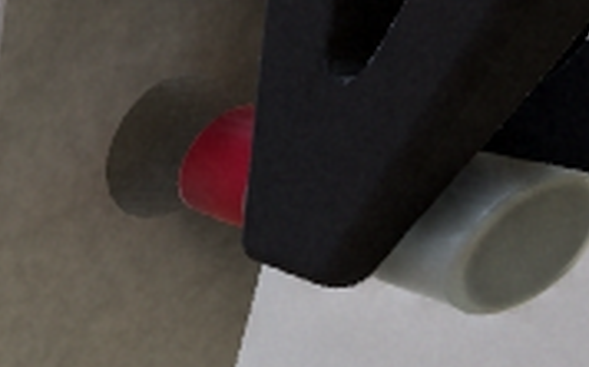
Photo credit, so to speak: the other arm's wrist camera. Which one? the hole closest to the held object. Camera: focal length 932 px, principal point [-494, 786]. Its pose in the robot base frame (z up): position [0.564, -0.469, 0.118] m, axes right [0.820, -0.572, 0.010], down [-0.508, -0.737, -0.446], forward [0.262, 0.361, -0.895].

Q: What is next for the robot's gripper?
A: Swing the held object's back end 9° toward the top of the picture, pivoting on its leading end. Move the held object 6.0 mm nearer to the camera. Then push it straight in.
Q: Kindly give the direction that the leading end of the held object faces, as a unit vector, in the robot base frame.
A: [0.54, 0.75, -0.37]
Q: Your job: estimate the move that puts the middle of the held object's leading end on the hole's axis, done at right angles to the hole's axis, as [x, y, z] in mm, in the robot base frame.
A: [-4.7, 3.8, 0.8]
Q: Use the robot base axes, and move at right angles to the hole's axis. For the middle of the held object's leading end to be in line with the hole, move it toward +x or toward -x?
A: -x
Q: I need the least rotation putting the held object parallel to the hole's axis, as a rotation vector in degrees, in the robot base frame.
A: [-7, 6, 1]
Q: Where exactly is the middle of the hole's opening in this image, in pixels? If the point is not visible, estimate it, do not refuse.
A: [169, 147]
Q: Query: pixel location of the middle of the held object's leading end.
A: [220, 157]
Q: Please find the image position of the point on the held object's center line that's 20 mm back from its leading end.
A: [333, 190]
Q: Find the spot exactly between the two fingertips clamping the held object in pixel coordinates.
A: [360, 274]
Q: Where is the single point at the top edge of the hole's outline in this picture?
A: [191, 71]
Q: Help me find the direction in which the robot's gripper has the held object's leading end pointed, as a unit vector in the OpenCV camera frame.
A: [0.01, -0.67, 0.75]
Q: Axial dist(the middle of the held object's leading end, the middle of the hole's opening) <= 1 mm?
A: yes
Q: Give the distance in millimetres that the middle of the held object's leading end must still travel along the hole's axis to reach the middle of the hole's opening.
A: 0.4 mm
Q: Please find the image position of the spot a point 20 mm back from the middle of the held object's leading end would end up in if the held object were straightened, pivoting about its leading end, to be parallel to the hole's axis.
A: [354, 152]
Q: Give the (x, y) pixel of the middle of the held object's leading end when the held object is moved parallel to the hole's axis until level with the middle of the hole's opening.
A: [218, 157]
